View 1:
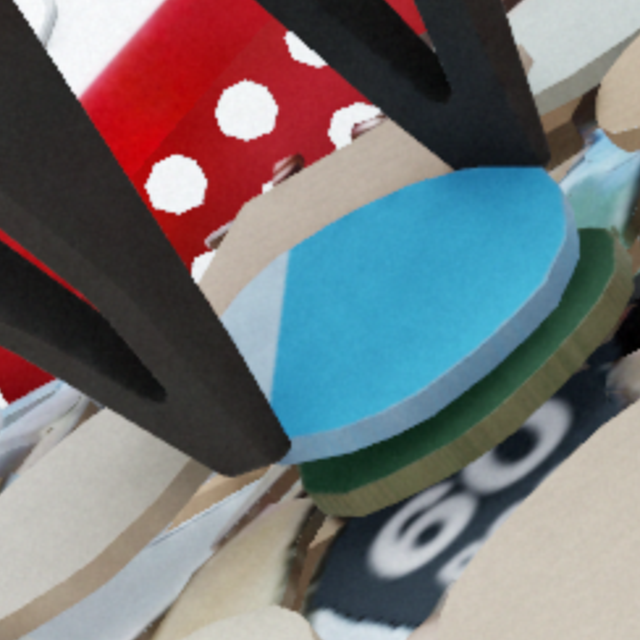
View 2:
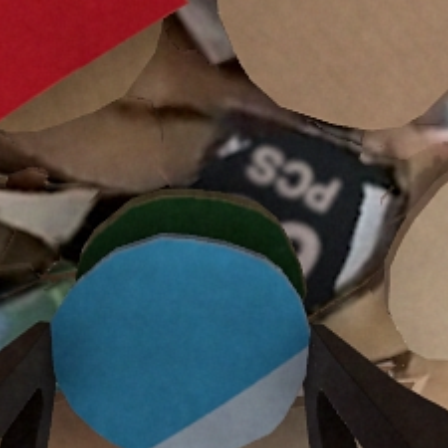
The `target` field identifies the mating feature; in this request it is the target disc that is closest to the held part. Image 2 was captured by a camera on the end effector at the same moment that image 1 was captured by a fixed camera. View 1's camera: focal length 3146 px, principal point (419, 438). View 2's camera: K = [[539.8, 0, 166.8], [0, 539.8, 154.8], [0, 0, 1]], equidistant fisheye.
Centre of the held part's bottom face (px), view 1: (389, 319)
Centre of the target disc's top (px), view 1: (450, 360)
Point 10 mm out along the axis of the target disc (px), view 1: (403, 301)
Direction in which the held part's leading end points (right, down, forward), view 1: [0.45, 0.75, 0.48]
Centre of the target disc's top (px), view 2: (190, 302)
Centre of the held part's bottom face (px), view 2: (180, 353)
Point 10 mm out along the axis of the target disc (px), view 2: (192, 329)
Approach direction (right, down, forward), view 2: [0.01, -0.31, 0.95]
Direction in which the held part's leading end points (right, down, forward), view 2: [0.02, -0.09, 1.00]
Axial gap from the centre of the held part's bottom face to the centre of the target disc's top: 6.6 mm
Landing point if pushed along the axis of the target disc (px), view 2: (179, 335)
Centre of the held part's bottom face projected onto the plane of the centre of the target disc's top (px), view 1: (420, 357)

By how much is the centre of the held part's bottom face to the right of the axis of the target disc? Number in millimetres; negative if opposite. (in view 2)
-2.8

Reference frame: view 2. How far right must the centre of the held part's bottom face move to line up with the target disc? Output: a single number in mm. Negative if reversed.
2.8

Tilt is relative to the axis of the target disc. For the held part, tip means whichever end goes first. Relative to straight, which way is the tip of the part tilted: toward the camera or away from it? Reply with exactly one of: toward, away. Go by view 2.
away

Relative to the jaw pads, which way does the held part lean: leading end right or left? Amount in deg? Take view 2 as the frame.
Can't tell exactly from this view: probably between 26° left and 3° right. I'd look again from closer, or from another side.

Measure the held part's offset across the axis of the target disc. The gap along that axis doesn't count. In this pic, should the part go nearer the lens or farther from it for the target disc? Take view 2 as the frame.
Nearer

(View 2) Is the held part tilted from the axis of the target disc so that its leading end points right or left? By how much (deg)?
0°

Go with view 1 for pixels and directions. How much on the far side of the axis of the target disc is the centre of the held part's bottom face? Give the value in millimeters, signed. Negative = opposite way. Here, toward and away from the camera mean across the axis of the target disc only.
9.1

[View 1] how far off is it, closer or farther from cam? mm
farther, 9.1 mm

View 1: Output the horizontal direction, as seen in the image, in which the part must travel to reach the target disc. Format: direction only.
right

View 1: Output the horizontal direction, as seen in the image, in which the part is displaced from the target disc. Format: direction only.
left
